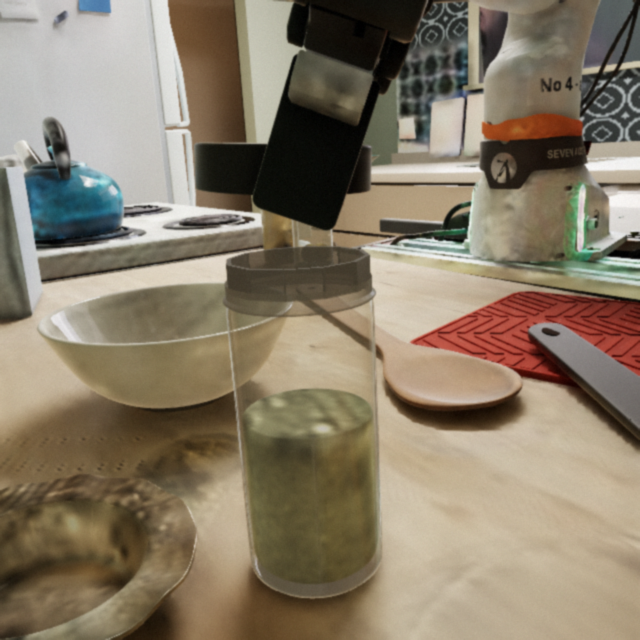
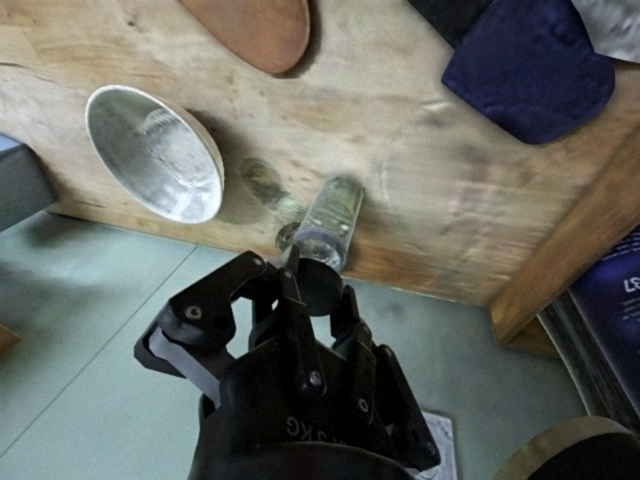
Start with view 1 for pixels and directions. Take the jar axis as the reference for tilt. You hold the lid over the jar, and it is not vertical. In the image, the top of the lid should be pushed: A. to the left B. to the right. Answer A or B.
A
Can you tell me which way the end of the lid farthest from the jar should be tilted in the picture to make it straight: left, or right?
Left
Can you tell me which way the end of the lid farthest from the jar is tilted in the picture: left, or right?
Right
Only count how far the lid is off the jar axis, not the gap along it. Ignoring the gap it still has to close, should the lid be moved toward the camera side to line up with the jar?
No
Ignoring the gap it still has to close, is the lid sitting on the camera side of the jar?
Yes
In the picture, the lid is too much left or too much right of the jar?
Too much left
